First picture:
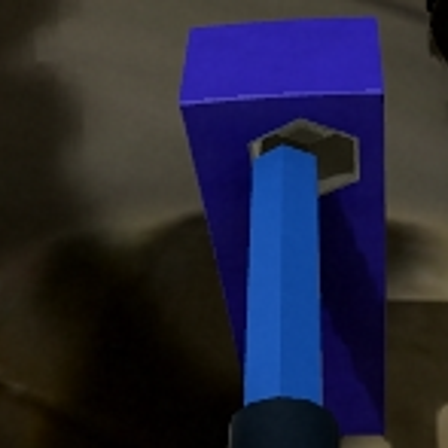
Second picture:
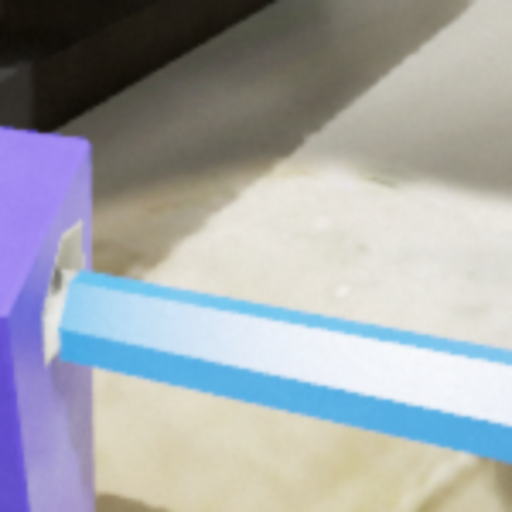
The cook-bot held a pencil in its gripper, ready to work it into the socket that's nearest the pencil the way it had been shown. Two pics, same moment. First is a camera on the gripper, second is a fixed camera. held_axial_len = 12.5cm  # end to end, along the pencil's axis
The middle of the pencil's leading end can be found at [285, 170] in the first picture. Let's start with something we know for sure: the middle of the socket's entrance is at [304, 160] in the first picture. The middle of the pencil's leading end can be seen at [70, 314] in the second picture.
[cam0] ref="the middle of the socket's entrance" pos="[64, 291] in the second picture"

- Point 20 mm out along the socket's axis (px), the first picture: [304, 258]
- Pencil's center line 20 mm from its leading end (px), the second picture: [281, 357]
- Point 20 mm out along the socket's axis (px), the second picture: [267, 333]
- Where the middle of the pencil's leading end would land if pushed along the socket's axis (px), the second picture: [57, 311]
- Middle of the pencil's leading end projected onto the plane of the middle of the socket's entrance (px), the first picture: [286, 163]
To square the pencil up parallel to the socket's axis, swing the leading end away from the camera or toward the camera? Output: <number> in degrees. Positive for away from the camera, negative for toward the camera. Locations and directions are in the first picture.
0
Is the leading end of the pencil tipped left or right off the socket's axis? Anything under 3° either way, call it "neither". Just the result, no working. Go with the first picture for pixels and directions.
neither
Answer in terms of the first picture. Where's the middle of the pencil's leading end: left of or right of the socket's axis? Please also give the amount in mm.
2.5 mm left
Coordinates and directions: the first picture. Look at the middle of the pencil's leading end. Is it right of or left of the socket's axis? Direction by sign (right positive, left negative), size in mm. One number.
-2.5
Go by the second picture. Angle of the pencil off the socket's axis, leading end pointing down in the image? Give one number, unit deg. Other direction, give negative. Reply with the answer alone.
+1
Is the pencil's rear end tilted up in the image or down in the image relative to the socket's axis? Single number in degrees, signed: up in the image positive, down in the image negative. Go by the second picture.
+1
